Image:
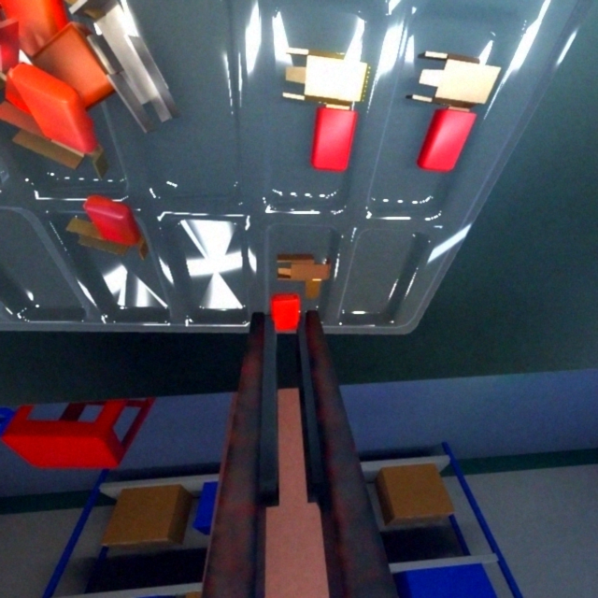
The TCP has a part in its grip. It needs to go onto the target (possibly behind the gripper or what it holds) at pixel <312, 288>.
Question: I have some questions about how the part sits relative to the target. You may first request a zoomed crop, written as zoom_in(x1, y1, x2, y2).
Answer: zoom_in(240, 240, 340, 340)
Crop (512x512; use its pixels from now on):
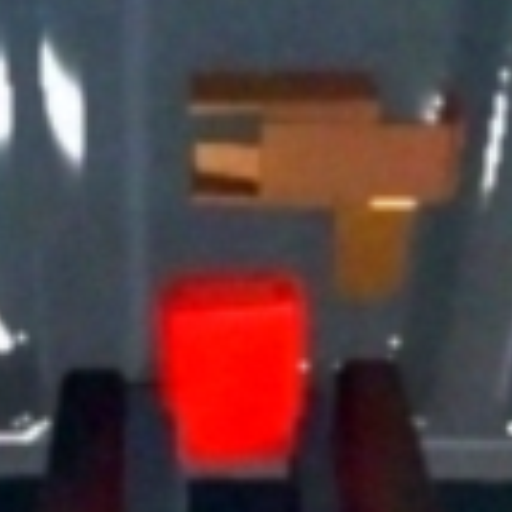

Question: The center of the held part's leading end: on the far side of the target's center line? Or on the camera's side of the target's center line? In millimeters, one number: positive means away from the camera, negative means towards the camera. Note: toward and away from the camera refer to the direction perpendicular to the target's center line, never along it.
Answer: 2.6

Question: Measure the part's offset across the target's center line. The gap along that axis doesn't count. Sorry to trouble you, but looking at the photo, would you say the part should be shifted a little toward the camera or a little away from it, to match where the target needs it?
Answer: toward

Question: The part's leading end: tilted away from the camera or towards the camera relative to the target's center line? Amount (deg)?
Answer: 7 degrees away
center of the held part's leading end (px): (231, 350)
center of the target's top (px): (369, 250)
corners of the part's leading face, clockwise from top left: (159, 272), (298, 268), (297, 421), (169, 426)
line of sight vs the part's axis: 34 degrees
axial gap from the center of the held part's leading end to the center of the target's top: 5.1 mm
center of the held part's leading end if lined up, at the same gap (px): (378, 301)
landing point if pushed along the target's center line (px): (229, 297)
